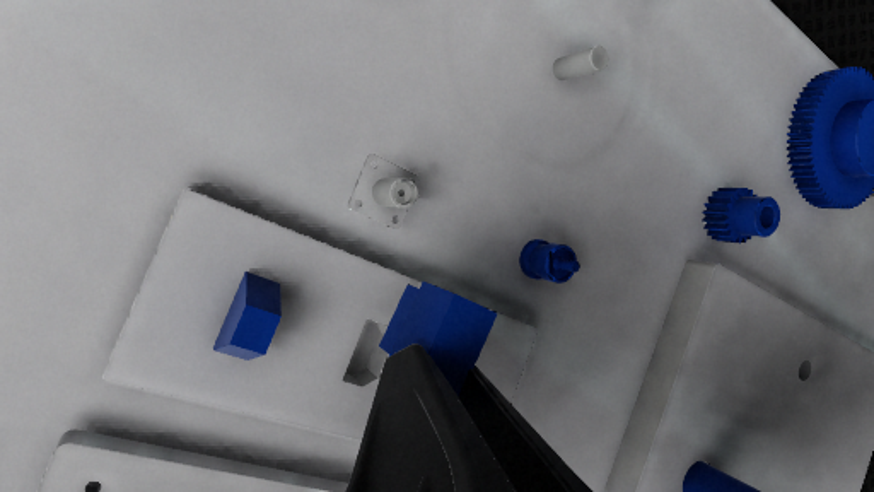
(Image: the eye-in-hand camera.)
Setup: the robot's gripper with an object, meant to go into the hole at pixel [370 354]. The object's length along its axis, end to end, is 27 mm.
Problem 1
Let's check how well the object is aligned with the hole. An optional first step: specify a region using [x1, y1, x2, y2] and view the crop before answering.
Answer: [280, 180, 540, 440]
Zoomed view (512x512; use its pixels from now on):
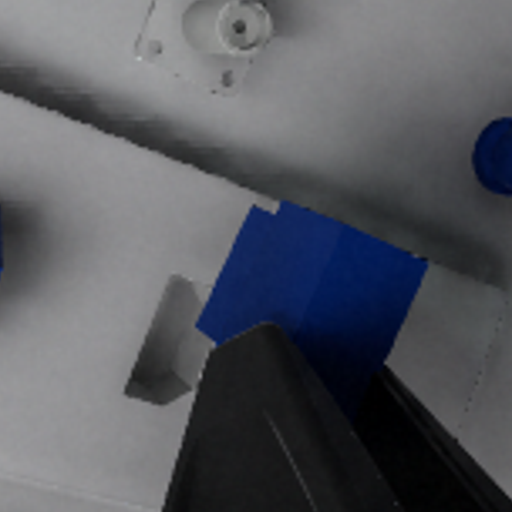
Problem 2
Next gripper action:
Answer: Shift the object 2.3 mm left and 14.6 mm down in the image. Then slide it straight in.
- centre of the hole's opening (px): [178, 343]
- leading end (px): [250, 277]
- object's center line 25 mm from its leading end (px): [340, 329]
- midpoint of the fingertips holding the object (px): [292, 352]
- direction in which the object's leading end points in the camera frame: [-0.43, -0.11, 0.90]
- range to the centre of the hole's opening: 16.6 cm
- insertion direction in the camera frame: [-0.43, -0.10, 0.90]
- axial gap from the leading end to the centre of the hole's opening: 22.1 mm
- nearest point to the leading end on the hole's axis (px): [235, 389]
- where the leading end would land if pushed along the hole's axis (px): [192, 244]
